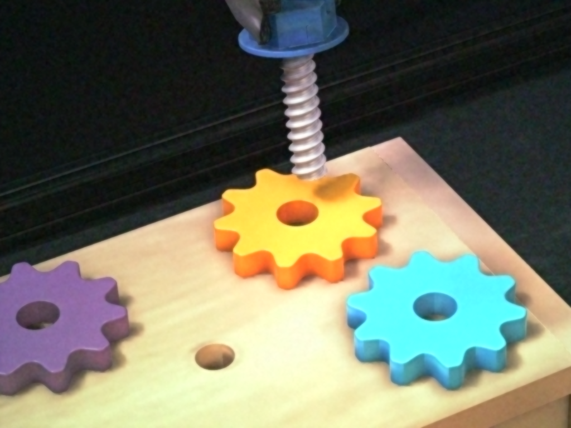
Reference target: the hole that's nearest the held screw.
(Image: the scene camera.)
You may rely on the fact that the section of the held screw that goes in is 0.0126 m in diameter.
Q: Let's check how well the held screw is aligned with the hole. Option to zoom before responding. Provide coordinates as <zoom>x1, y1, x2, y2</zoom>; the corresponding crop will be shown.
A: <zoom>190, 60, 430, 300</zoom>
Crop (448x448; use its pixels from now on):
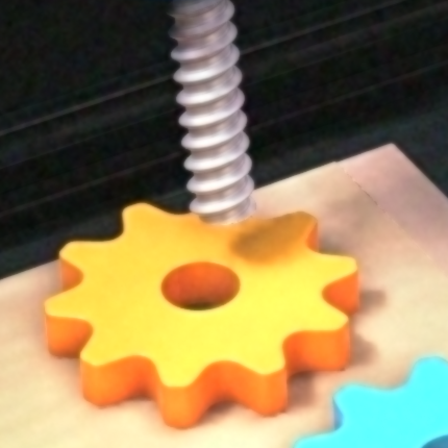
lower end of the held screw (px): (225, 212)
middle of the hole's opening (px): (200, 285)
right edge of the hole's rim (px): (240, 283)
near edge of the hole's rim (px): (201, 309)
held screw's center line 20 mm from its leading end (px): (213, 104)
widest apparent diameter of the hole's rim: 79 px
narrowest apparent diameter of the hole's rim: 48 px
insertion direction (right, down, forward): [0.05, 0.79, 0.62]
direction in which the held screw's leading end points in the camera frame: [0.11, 0.89, 0.43]
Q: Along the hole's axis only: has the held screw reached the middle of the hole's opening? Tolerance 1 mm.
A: no
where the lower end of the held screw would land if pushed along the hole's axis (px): (228, 256)
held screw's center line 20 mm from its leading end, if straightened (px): (220, 116)
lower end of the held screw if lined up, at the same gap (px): (197, 240)
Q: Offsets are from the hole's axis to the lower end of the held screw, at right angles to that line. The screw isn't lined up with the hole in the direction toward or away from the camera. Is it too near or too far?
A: Too far
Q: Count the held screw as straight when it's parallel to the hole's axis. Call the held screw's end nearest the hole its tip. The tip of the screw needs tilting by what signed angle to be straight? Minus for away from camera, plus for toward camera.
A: -12°
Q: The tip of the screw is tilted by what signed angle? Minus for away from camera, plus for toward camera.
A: +12°
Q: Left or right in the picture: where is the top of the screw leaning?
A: Left
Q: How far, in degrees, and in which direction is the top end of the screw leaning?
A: 3° to the left
